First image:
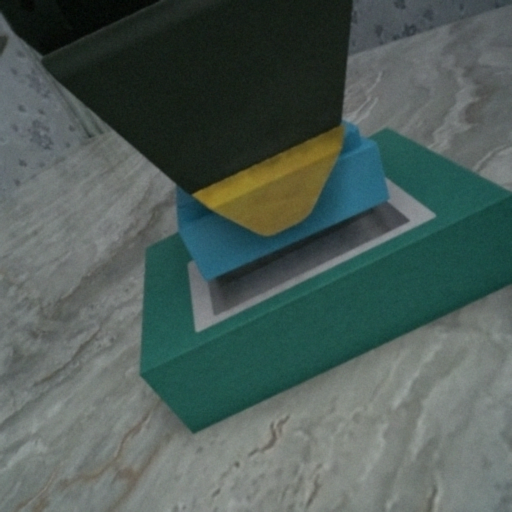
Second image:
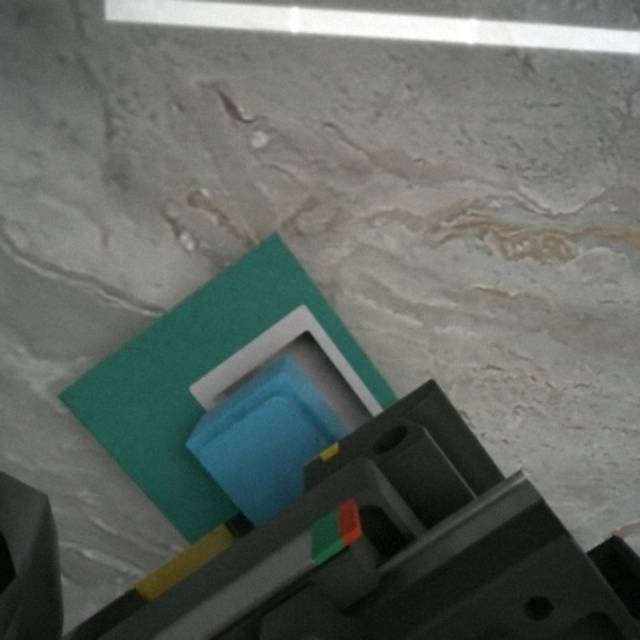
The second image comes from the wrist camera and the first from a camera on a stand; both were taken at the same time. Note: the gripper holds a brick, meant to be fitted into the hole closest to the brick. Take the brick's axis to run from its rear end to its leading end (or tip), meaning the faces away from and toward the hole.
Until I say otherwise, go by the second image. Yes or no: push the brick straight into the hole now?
No. Tilt the brick's rear end 4 deg right, pivoting on its leading end. Shift the brick 5 mm right and 3 mm to the near side. Then slide it straight in.
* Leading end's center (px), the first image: [285, 221]
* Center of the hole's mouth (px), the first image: [295, 242]
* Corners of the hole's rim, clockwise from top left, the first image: [203, 260], [363, 181], [411, 221], [213, 316]
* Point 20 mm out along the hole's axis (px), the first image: [273, 194]
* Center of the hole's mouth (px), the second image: [326, 449]
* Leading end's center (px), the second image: [311, 469]
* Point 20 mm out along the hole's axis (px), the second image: [333, 480]
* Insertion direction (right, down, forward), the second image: [-0.08, -0.19, 0.98]
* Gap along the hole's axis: 6 mm
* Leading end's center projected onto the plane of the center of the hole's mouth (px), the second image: [310, 460]
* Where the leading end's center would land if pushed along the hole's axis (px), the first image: [290, 234]

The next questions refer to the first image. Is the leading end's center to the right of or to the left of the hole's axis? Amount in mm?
0 mm
